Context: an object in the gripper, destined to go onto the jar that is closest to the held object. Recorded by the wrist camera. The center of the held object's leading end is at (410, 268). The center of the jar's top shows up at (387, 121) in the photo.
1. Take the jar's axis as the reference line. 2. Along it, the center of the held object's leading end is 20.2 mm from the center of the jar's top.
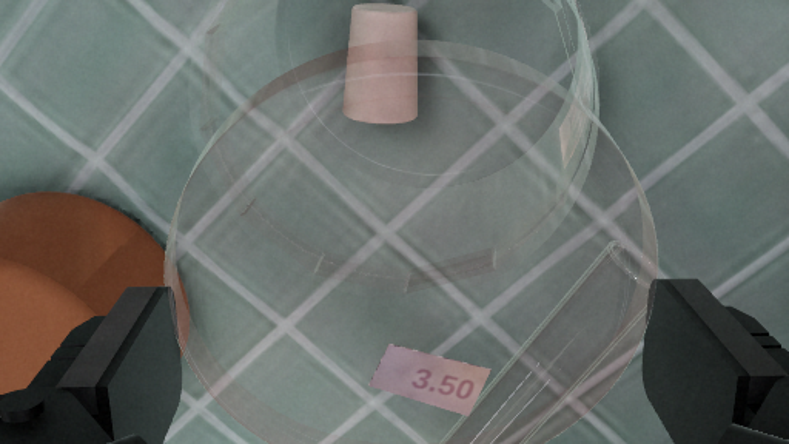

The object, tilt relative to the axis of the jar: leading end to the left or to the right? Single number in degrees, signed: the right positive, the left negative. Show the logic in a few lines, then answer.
Leading end at (410, 268)
10 mm back along its center line: (412, 299)
If it were straight, that would be at (403, 296)
The difference has a component of 9.8 px to the right
At about 5.97 px/mm, that's 9.8 / 5.97 = 1.6 mm
Its back end leans asin(1.6 / 10) = 9° that way, so its leading end points to the left
Final answer: -9

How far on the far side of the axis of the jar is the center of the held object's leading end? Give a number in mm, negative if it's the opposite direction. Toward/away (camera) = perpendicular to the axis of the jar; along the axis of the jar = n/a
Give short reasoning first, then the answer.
Leading end at (410, 268), jar at (387, 121)
Gap along the axis ≈ 20.2 mm
Pushed straight on, it lands at (422, 220)
Its miss has a component of 83.3 px further from the camera
Scale that way ≈ 4.74 px/mm
Offset = 83.3 / 4.74 = 17.6 mm
Final answer: +17.6

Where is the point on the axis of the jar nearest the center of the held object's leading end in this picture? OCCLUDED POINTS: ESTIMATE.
(370, 158)
